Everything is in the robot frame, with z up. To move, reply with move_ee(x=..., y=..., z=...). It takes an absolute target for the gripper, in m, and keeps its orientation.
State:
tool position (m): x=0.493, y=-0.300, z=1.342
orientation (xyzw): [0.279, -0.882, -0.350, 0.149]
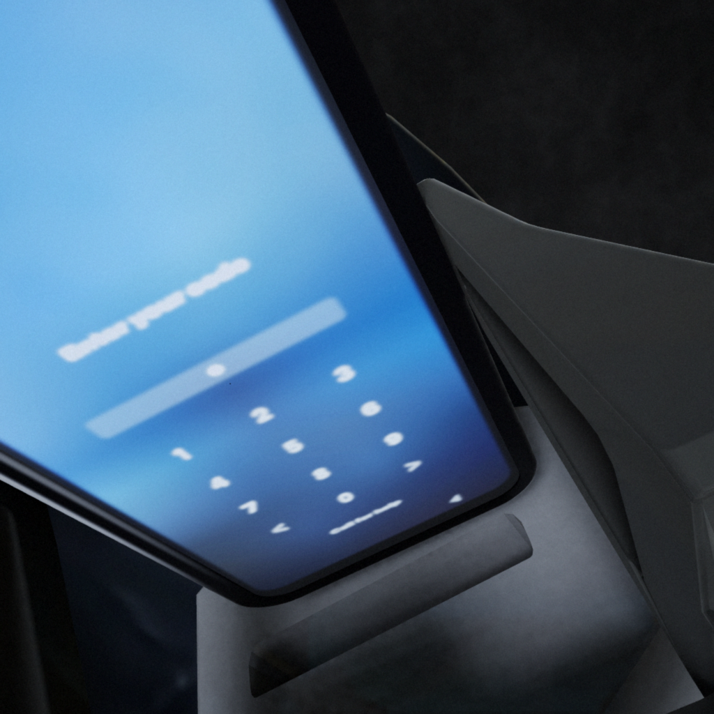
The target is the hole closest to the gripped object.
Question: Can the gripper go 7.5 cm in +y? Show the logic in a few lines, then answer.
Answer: Now at x=0.493, y=-0.300, z=1.342
Move by x=0.000, y=0.075, z=0.000
x: 0.493 + 0.000 = 0.493
y: -0.300 + 0.075 = -0.225
z: 1.342 + 0.000 = 1.342
Final answer: move_ee(x=0.493, y=-0.225, z=1.342)
